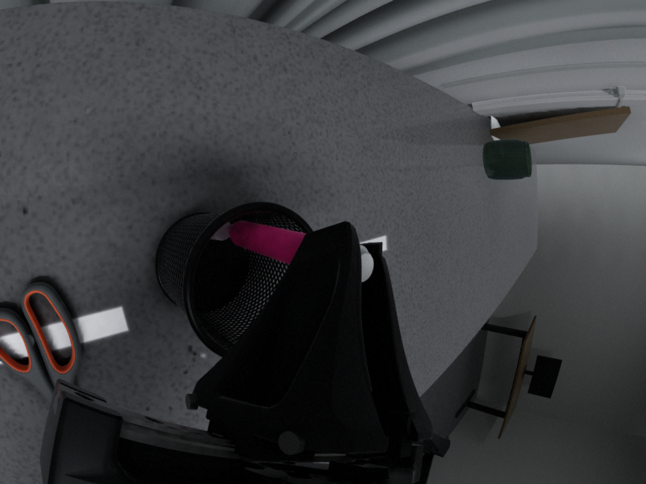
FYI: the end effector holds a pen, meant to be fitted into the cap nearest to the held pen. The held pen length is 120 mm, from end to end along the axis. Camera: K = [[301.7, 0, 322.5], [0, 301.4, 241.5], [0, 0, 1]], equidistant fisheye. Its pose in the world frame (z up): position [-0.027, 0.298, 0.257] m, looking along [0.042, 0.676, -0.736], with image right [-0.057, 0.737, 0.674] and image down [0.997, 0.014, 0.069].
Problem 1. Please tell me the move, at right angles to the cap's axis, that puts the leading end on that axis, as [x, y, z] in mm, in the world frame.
[0.6, 1.9, 0.0]

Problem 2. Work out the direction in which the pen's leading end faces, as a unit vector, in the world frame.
[-0.08, 0.01, -1.00]

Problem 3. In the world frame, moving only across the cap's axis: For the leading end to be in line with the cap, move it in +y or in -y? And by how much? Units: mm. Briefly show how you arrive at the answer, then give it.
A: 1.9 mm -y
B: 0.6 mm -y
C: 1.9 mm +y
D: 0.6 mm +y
Move down in the image ≈ 0.5 mm, along [1.00, -0.04, 0.00]
Move away from the camera ≈ 1.9 mm, along [0.04, 1.00, 0.00]
y: 0.5 × -0.04 + 1.9 × 1.0 = 1.9 mm
Answer: C

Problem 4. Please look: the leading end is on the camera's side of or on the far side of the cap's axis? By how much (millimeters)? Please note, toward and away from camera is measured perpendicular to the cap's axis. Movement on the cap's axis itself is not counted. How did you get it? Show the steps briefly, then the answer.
Leading end at (226, 229), cap at (221, 229)
Gap along the axis ≈ 13.0 mm
Pushed straight in, it lands at (219, 228)
Its miss has a component of 2.5 px towards the camera
Scale that way ≈ 1.28 px/mm
Offset = 2.5 / 1.28 = 2.0 mm
Answer: camera's side, 2.0 mm

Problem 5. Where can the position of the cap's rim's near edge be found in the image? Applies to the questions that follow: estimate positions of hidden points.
(212, 228)

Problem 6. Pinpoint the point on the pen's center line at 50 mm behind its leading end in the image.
(264, 239)

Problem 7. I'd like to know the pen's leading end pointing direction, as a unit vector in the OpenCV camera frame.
[-0.66, -0.15, 0.73]

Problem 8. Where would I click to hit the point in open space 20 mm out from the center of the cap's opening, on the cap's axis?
(233, 230)

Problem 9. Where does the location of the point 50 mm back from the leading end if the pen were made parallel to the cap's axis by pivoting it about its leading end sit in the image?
(265, 232)
